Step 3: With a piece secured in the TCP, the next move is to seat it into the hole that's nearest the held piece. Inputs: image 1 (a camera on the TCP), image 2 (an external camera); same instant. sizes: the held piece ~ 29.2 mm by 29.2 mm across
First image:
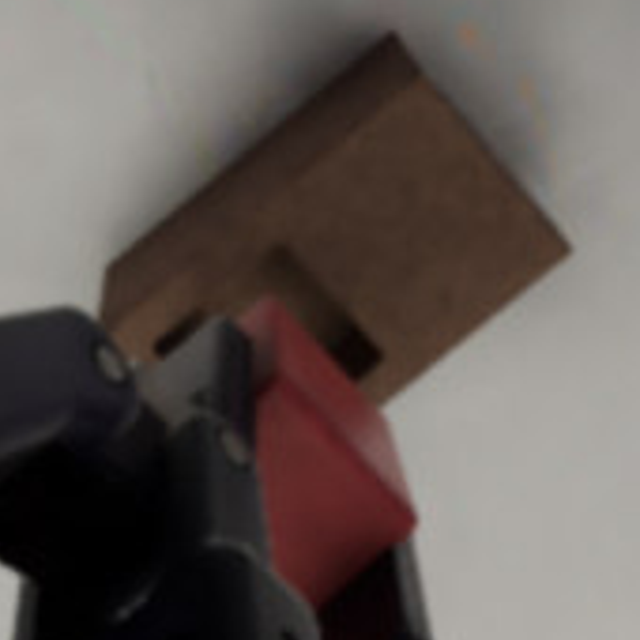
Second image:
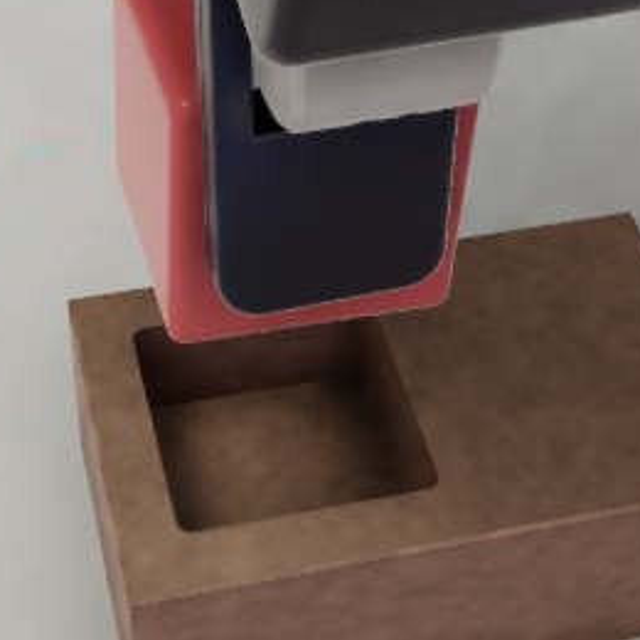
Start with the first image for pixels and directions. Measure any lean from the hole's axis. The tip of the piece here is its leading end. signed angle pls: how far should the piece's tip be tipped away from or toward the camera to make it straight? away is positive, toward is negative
-5°

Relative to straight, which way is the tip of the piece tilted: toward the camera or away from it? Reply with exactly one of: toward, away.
away

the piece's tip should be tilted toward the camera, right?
yes

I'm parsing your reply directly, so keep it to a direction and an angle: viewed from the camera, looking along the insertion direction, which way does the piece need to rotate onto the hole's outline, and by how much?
clockwise 2°

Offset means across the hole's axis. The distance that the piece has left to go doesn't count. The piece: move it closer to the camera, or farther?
Farther

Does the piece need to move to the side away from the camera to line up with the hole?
Yes

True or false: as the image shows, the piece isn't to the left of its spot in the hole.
False
